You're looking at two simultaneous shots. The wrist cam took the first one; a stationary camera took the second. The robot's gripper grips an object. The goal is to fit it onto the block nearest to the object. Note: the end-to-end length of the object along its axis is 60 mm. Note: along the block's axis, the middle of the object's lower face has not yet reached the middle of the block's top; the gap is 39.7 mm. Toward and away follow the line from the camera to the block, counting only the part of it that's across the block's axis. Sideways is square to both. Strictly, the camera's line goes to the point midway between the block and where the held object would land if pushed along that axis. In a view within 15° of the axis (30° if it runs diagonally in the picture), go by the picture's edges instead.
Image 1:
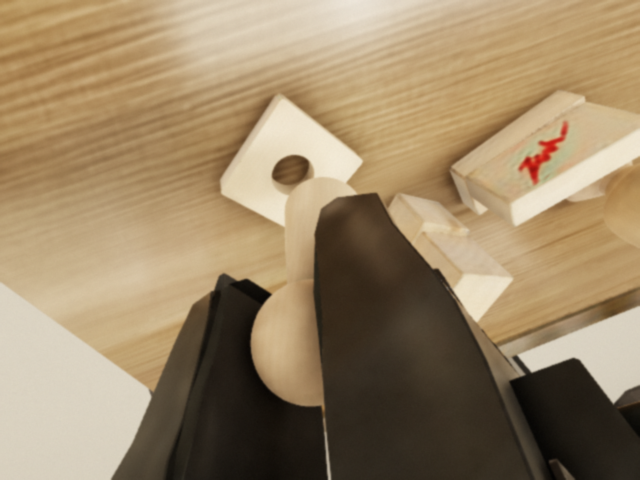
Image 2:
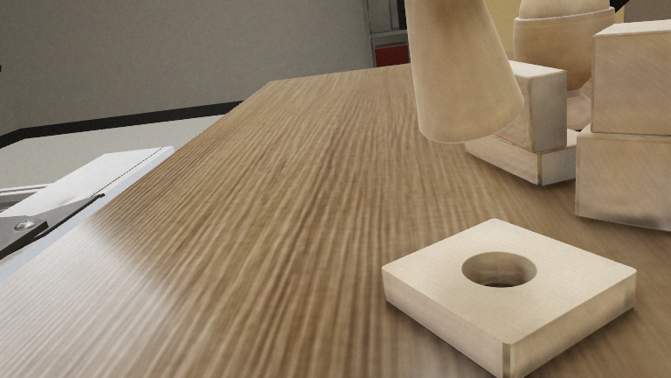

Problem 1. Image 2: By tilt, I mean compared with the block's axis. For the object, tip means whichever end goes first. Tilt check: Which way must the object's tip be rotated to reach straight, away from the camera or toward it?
The tip must be rotated 17° toward the camera.

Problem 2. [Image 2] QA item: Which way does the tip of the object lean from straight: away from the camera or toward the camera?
The tip leans 17° away from the camera.

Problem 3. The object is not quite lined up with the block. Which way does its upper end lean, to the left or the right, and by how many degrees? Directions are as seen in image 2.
To the left, 9°

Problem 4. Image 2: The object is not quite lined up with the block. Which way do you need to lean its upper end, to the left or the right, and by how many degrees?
To the right, 9°

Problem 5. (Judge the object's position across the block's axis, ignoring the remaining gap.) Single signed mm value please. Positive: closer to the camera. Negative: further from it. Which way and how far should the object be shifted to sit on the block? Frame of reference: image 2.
2.9

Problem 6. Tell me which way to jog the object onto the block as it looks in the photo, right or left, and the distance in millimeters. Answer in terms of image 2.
Right, 5.5 millimeters

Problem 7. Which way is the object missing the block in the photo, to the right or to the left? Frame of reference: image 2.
It's missing it to the left.
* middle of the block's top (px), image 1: (293, 177)
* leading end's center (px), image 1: (323, 214)
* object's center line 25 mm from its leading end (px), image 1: (319, 258)
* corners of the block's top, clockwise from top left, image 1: (282, 96), (364, 161), (301, 236), (218, 193)
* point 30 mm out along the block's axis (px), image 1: (309, 214)
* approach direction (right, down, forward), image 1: [-0.25, -0.59, 0.77]
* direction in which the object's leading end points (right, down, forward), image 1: [0.05, -0.50, 0.87]
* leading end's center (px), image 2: (470, 113)
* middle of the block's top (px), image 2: (500, 268)
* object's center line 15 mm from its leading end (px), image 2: (455, 56)
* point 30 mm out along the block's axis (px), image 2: (496, 155)
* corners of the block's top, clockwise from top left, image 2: (378, 267), (494, 217), (640, 269), (509, 347)
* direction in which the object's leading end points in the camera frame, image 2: [0.35, 0.77, 0.53]
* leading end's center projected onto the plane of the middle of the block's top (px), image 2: (477, 262)
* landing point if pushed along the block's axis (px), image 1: (298, 163)

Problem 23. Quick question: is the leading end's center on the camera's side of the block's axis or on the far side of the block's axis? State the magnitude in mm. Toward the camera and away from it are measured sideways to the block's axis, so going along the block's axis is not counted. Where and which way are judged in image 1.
4.6 mm to the camera's side

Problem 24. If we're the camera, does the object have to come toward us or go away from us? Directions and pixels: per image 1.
away from us

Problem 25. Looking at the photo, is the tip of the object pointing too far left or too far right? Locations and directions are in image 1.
It's pointing too far right.

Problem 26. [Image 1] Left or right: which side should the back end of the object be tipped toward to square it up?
Right

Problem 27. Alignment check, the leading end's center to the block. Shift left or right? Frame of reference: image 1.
left
